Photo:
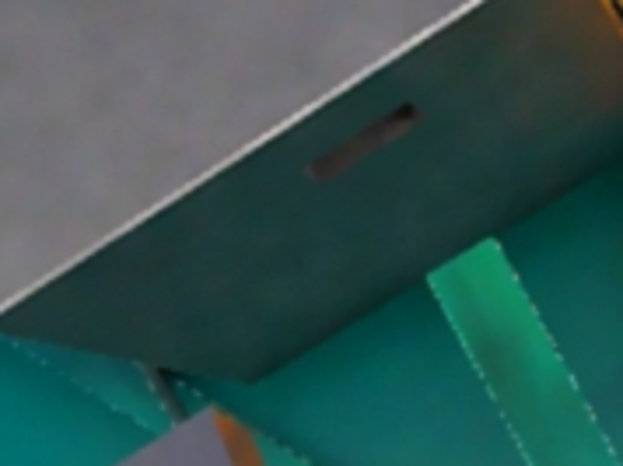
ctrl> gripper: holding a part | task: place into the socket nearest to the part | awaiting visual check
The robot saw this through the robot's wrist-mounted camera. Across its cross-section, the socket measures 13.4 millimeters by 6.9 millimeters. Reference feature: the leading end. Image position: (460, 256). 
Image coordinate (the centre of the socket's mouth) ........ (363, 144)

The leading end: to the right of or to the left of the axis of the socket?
right
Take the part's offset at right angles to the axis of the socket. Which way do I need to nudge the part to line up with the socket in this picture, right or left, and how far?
Left, 3 mm
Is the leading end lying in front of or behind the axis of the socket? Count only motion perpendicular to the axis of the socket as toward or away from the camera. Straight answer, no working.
in front
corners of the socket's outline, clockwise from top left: (299, 171), (408, 101), (427, 118), (322, 184)
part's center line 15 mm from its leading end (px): (530, 384)
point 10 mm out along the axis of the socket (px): (408, 228)
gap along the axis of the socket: 16 mm
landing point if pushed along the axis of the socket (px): (388, 122)
